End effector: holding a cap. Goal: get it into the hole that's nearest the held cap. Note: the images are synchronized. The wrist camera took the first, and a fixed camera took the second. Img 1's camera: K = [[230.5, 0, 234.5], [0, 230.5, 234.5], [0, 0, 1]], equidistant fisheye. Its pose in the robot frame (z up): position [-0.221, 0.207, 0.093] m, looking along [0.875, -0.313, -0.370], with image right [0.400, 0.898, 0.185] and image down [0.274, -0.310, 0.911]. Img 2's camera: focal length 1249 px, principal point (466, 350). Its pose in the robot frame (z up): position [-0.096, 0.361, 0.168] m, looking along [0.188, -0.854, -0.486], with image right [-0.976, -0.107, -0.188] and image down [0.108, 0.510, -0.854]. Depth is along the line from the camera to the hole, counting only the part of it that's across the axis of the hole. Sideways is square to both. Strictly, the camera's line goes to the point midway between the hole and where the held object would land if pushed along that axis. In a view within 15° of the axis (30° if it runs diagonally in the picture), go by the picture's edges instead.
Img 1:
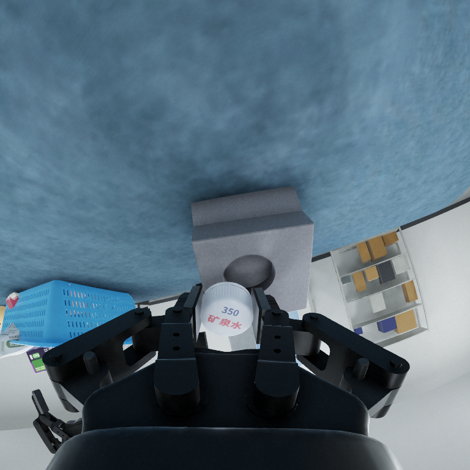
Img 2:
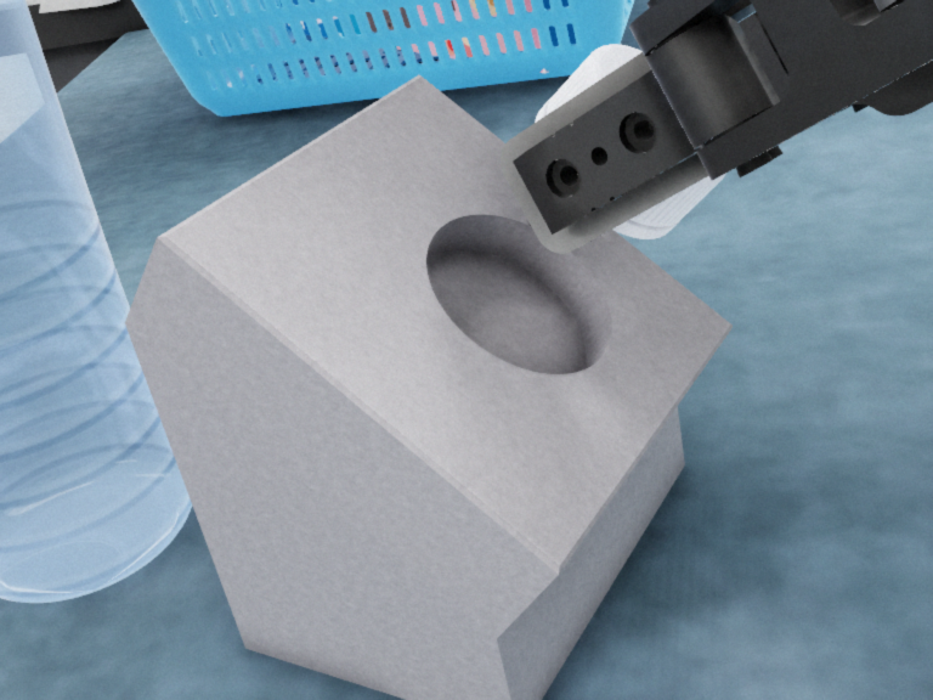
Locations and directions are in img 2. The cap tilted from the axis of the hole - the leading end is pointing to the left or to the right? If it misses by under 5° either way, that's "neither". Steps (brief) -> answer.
Leading end at (605, 169)
10 mm back along its center line: (639, 134)
If it were straight, that would be at (632, 130)
The difference has a component of 7.5 px to the right
At about 5.52 px/mm, that's 7.5 / 5.52 = 1.4 mm
Its rear end leans asin(1.4 / 10) = 8° that way, so its leading end points to the left
Answer: left
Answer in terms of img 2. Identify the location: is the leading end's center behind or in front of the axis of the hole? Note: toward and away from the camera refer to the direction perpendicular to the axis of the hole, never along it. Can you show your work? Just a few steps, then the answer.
Img 2: leading end at (605, 169), hole at (521, 291)
Img 1: leading end at (227, 302), hole at (249, 276)
Let g be the gap along the axis, d the offset away from img 2's camera, and s the offset to the right in img 2
s ≈ -0.1 mm
In img 2 it looks 27.5 mm out along the axis: 0.78 g + 0.63 d = 27.5
In img 1 it looks -18.5 mm across the axis (right is positive): -1.0 d = -18.5
Solving: g = 20.3 mm, d = 18.5 mm
Answer: behind
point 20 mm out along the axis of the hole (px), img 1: (254, 295)
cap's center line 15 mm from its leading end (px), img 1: (226, 317)
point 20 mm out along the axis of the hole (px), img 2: (572, 218)
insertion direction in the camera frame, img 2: [-0.42, 0.61, 0.67]
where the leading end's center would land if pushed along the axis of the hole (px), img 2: (554, 242)
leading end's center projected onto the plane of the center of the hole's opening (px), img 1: (225, 282)
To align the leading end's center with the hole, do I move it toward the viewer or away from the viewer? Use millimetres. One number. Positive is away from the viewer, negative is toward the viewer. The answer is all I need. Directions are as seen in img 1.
-1.8
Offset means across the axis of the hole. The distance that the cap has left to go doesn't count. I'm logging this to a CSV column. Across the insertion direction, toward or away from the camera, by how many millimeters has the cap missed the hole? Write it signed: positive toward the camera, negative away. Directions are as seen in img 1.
-1.8
